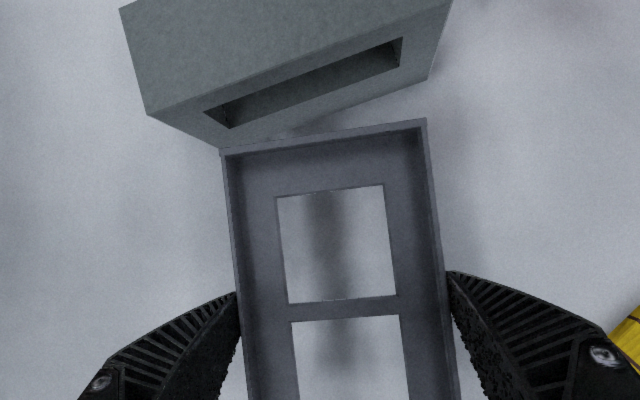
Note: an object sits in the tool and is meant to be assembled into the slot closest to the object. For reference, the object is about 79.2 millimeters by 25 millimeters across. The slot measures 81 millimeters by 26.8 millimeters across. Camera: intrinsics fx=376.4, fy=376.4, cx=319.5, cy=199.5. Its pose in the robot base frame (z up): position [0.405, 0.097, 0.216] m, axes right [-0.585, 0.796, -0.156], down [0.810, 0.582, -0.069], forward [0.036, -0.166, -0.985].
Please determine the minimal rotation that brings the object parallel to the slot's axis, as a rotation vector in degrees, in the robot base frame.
[3, -2, 11]
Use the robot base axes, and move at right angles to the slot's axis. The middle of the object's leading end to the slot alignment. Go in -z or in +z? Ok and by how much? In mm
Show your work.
Move right ≈ -0.3 mm, along [-0.80, 0.59, -0.07]
Move away from the camera ≈ 0.1 mm, along [0.06, -0.04, -1.00]
z: -0.3 × -0.07 + 0.1 × -1.0 = -0.1 mm
Final answer: 0.1 mm -z
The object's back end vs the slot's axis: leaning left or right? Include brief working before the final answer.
Leading end at (322, 139)
50 mm back along its center line: (337, 261)
If it were straight, that would be at (360, 258)
The difference has a component of 23.5 px left
At about 2.52 px/mm, that's 23.5 / 2.52 = 9.3 mm
Its back end leans asin(9.3 / 50) = 11° that way, so its leading end points right
Final answer: Left
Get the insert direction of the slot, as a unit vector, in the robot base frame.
[-0.59, -0.81, 0.00]
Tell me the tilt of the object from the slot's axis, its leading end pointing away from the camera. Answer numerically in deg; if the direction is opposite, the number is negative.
-4
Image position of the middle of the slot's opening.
(305, 88)
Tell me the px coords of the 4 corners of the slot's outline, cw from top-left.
(202, 111), (403, 36), (399, 66), (229, 129)
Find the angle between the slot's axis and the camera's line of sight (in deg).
67
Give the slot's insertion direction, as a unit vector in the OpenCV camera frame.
[-0.30, -0.95, 0.11]
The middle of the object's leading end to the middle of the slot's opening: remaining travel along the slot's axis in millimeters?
22.7 mm
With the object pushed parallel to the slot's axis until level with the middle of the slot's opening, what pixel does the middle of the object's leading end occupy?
(306, 87)
